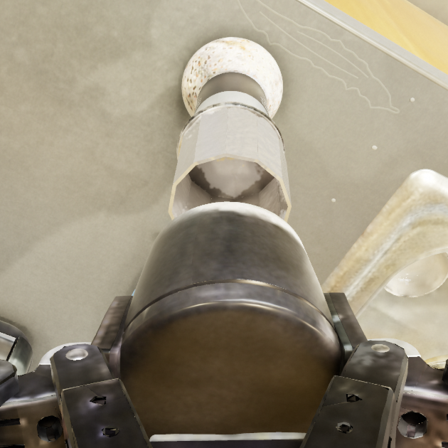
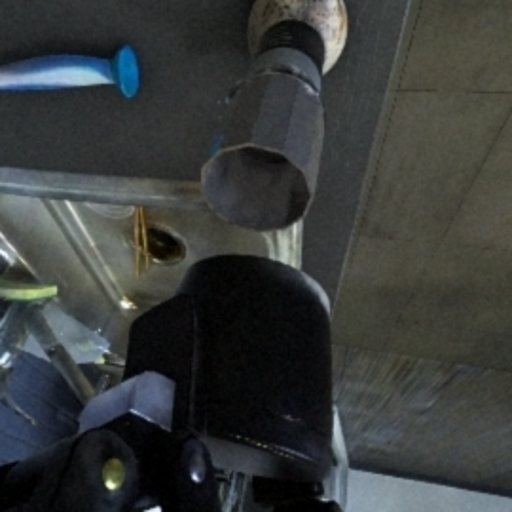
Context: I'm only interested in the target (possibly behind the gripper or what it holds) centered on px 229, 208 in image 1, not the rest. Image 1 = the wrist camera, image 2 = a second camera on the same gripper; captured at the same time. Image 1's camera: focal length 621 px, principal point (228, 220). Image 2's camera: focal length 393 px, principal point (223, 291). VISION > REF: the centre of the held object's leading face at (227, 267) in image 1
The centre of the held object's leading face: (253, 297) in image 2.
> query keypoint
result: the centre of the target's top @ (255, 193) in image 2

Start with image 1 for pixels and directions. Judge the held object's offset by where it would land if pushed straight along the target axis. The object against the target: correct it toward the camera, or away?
away

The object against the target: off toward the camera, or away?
toward the camera

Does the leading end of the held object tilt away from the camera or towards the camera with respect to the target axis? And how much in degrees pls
1° towards
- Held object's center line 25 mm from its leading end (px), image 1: (227, 320)
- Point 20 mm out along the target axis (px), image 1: (228, 236)
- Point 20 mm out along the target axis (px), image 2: (246, 228)
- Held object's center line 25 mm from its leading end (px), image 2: (238, 365)
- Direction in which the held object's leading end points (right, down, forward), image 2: [0.22, -0.84, 0.50]
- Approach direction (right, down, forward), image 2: [0.23, -0.82, 0.52]
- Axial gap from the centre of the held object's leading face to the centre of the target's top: 54.7 mm
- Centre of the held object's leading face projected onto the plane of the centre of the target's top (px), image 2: (278, 186)
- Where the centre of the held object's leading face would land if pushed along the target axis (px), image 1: (231, 184)
